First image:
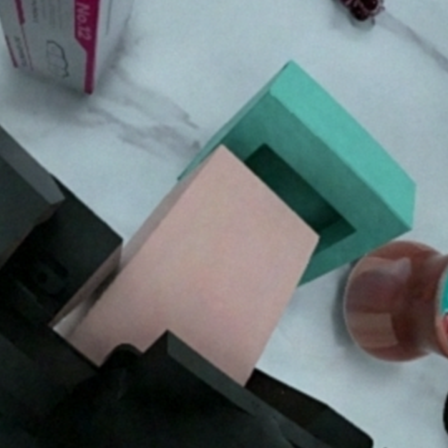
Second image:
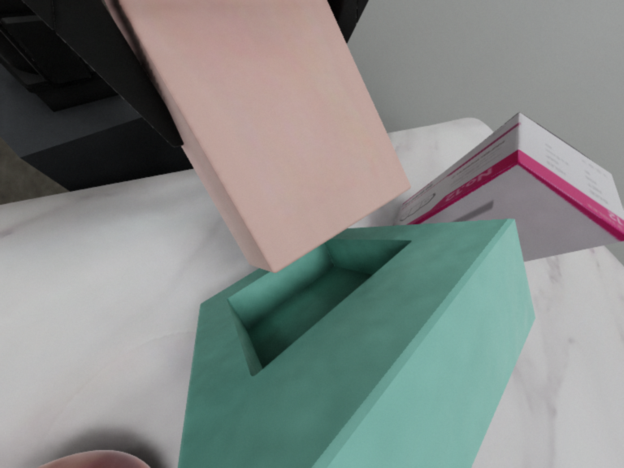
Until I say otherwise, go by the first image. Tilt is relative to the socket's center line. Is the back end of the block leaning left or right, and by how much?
Left, 2°
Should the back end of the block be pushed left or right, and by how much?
Right, 2°
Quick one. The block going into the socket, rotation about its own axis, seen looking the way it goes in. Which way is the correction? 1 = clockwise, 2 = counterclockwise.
2
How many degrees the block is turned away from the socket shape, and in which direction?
2° clockwise
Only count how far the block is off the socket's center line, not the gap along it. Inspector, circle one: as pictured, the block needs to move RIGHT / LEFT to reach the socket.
Right
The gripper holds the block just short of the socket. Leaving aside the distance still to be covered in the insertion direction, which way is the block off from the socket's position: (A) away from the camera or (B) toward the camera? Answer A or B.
B
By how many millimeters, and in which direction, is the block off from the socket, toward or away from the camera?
1.6 mm toward the camera
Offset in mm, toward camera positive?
1.6 mm
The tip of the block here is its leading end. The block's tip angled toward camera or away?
toward
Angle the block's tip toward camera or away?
away
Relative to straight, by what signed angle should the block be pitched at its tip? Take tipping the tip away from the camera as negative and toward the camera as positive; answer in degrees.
-7°
